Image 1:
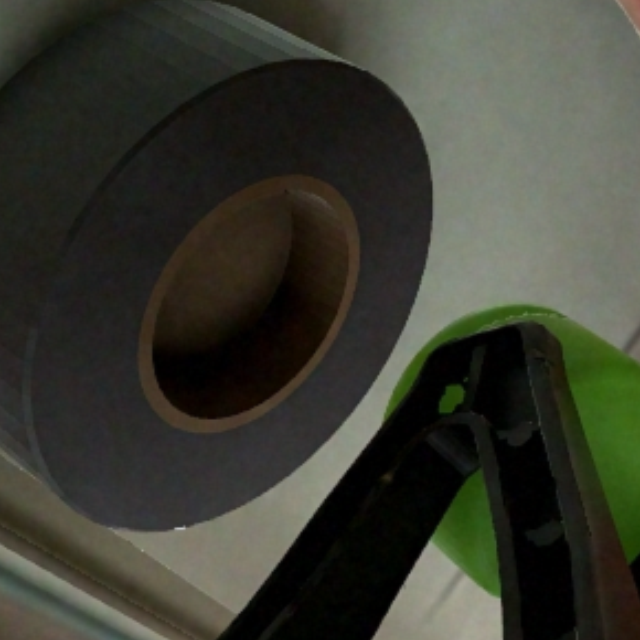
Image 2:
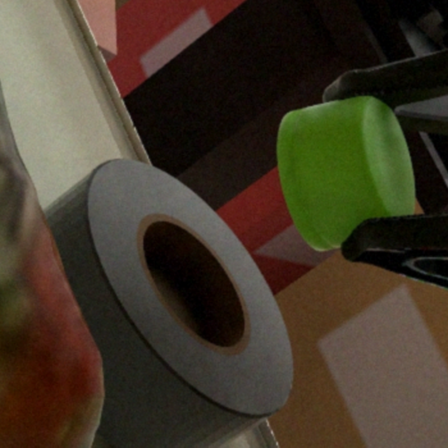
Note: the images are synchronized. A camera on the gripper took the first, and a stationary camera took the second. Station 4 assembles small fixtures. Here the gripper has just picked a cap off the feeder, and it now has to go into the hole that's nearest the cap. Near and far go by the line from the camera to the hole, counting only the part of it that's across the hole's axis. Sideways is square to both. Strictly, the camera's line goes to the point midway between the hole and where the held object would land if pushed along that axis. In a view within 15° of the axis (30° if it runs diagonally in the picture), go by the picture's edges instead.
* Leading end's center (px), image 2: (306, 181)
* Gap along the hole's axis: 36.0 mm
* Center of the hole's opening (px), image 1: (256, 306)
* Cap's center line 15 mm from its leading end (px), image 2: (373, 165)
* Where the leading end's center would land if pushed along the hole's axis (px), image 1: (284, 289)
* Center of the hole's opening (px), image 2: (195, 283)
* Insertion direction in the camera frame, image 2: [-0.74, 0.55, 0.39]
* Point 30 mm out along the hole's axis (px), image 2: (299, 208)
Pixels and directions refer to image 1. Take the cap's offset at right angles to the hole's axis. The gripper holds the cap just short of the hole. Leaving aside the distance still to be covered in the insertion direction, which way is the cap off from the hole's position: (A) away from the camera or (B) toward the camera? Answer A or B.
A
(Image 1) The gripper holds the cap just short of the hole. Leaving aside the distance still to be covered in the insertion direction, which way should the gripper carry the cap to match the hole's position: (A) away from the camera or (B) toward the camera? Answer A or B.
B
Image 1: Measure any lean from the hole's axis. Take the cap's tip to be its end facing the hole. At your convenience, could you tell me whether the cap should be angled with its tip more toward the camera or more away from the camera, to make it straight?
Toward
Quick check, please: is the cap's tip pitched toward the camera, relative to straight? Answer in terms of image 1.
No
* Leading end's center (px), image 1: (491, 420)
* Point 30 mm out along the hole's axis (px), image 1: (426, 417)
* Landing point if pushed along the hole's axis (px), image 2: (180, 273)
